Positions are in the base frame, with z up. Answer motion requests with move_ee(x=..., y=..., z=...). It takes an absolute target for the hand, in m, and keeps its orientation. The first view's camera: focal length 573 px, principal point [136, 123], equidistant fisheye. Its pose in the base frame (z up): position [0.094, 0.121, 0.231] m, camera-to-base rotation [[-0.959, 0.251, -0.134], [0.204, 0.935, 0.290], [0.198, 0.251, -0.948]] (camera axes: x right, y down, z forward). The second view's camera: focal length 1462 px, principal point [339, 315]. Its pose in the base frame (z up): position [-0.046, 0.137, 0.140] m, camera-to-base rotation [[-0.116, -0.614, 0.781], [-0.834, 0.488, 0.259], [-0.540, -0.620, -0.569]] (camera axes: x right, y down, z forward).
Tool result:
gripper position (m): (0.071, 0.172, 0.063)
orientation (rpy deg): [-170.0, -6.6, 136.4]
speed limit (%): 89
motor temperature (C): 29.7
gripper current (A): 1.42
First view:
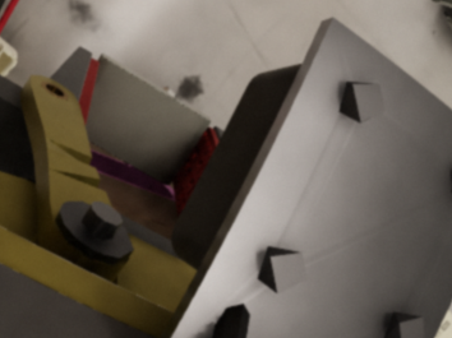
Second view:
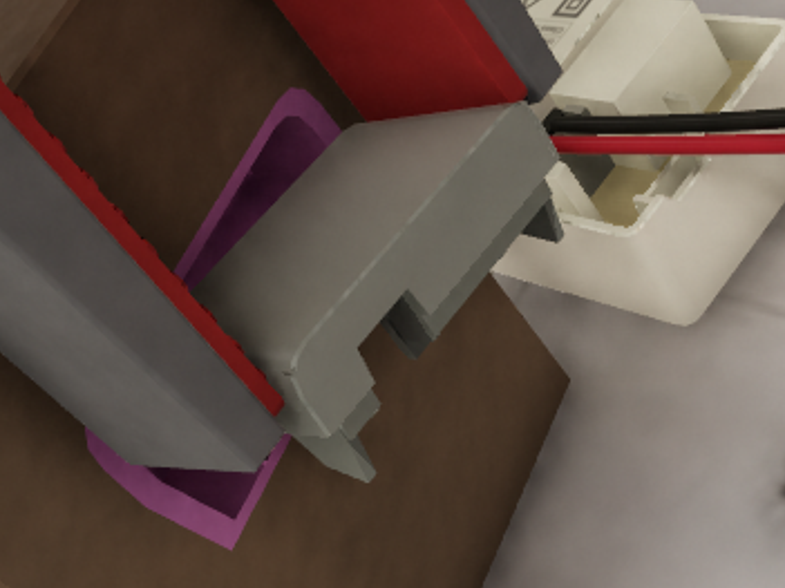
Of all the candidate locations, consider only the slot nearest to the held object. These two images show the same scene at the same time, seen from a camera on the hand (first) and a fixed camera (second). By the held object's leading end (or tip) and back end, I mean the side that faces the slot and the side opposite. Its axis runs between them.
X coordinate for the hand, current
0.071
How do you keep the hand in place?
move_ee(x=0.071, y=0.172, z=0.063)
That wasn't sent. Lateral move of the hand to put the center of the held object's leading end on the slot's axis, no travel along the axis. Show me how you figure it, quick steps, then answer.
Now at (0.071, 0.172, 0.063)
Move by (-0.001, 0.001, -0.003)
x: 0.071 - 0.001 = 0.070
y: 0.172 + 0.001 = 0.173
z: 0.063 - 0.003 = 0.060
Answer: move_ee(x=0.070, y=0.173, z=0.060)
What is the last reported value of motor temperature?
29.7 C
